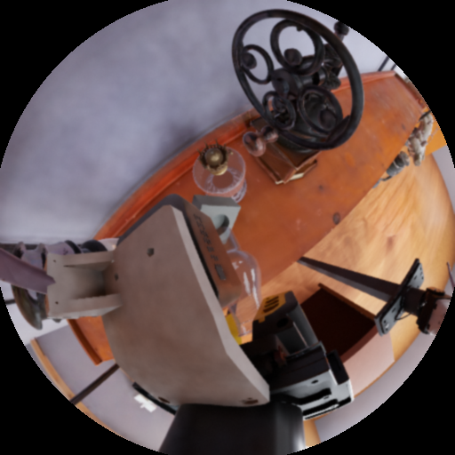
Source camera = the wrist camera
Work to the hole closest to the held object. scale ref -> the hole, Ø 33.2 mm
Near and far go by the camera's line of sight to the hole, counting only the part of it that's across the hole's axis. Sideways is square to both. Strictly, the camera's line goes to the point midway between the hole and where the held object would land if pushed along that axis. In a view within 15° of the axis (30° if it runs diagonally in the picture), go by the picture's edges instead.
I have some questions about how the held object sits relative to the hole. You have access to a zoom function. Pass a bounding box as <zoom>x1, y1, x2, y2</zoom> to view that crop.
<zoom>160, 180, 320, 340</zoom>
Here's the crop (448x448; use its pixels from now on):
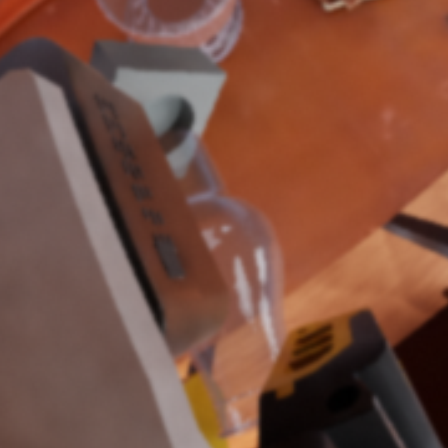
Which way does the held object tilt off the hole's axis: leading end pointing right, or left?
Right
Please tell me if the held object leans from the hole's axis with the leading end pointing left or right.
Right
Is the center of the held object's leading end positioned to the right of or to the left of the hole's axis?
Left
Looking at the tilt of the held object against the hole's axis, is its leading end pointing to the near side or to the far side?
Near side
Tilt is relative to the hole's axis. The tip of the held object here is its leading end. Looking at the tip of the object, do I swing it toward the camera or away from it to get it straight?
Away
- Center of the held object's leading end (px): [169, 151]
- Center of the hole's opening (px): [159, 129]
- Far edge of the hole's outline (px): [174, 149]
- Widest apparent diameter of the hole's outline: 80 px
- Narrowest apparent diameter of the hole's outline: 54 px
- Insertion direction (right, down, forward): [-0.49, -0.59, 0.64]
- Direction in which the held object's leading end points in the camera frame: [-0.30, -0.76, 0.58]
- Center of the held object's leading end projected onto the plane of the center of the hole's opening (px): [154, 132]
